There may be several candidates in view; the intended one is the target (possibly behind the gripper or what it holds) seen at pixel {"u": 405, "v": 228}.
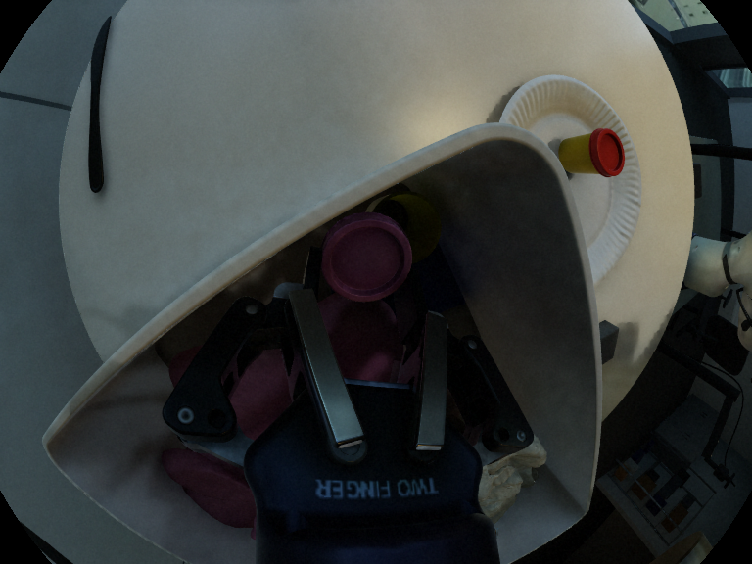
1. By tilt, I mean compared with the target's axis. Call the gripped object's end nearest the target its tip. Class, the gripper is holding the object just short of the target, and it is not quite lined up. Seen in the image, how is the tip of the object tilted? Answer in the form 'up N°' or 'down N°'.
up 11.6°
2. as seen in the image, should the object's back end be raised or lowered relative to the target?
it should be raised.
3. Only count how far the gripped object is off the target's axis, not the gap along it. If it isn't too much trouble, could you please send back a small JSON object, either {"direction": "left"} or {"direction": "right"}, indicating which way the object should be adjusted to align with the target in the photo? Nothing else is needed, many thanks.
{"direction": "right"}
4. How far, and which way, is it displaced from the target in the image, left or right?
26 mm left
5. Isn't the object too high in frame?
No
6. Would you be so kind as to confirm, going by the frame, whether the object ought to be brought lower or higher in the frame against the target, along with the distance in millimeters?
Higher, 12 mm
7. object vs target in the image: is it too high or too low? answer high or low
low
